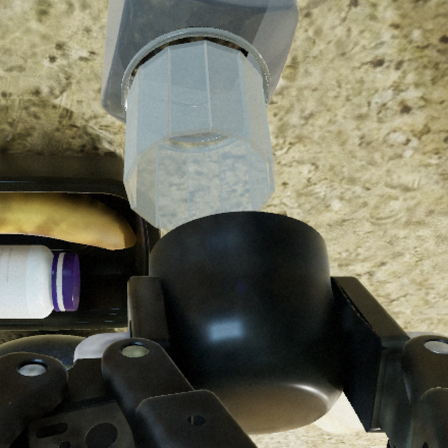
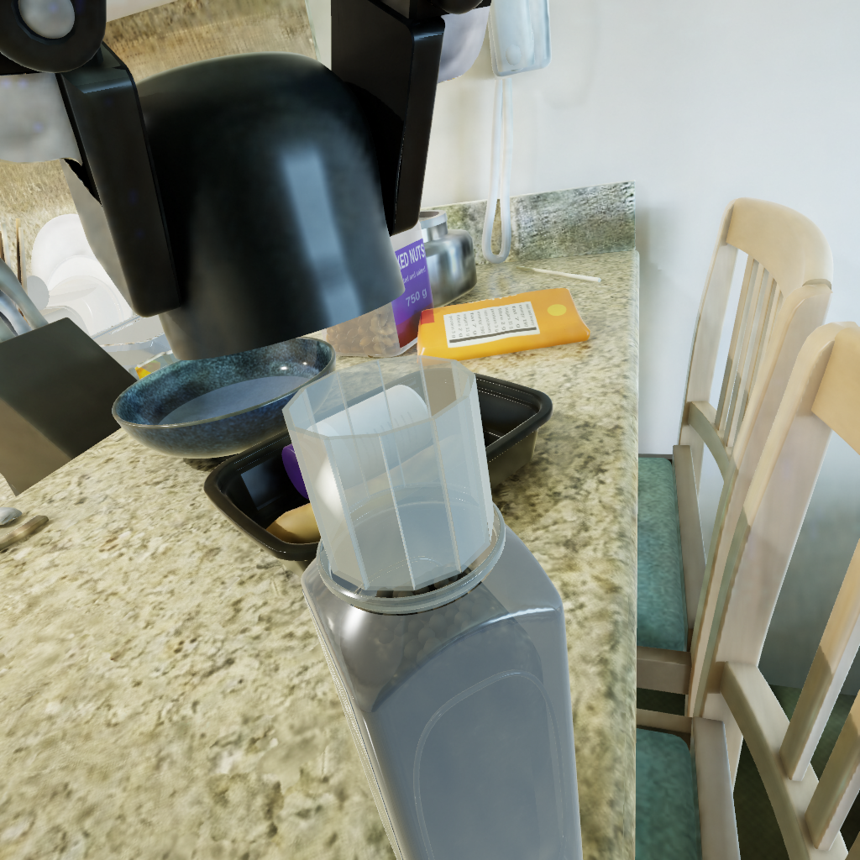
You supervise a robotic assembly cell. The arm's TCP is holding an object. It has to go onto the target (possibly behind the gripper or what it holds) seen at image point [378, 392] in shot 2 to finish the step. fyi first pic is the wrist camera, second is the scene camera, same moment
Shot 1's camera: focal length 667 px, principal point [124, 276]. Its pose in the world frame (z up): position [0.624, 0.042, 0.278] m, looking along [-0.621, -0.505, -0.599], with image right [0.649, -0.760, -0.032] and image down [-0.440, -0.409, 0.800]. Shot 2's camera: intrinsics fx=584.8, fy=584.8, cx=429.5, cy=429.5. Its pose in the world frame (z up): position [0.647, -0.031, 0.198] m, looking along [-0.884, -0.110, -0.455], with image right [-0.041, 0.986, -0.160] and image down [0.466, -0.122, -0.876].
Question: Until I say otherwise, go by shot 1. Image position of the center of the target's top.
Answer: [199, 186]
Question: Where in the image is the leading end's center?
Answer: [236, 261]
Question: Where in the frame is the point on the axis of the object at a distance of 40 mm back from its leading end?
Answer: [247, 408]
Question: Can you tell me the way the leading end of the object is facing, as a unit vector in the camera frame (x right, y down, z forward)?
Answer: [0.02, -0.87, 0.49]
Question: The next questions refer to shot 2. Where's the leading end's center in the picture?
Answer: [292, 319]
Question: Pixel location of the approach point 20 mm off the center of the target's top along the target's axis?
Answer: [357, 297]
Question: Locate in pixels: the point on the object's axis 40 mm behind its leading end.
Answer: [217, 96]
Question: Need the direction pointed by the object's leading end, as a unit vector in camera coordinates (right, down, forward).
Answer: [0.24, 0.90, 0.36]
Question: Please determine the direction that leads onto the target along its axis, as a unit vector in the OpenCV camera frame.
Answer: [0.16, 0.88, 0.45]
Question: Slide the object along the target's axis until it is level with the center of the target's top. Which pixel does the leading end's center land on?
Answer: [314, 398]
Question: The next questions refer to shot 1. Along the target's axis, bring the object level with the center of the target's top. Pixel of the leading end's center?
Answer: [232, 212]
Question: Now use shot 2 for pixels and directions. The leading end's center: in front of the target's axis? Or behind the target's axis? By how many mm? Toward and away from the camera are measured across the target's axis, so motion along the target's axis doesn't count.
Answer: Behind, 4.7 mm
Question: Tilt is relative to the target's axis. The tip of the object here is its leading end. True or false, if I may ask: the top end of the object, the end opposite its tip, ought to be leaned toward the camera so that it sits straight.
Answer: True
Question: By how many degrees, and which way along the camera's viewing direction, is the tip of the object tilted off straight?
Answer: 6.3° toward the camera
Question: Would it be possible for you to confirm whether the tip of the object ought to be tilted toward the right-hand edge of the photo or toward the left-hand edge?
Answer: It ought to be tilted toward the left-hand edge.
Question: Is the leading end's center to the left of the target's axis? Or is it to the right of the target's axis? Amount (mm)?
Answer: Left, 13.2 mm
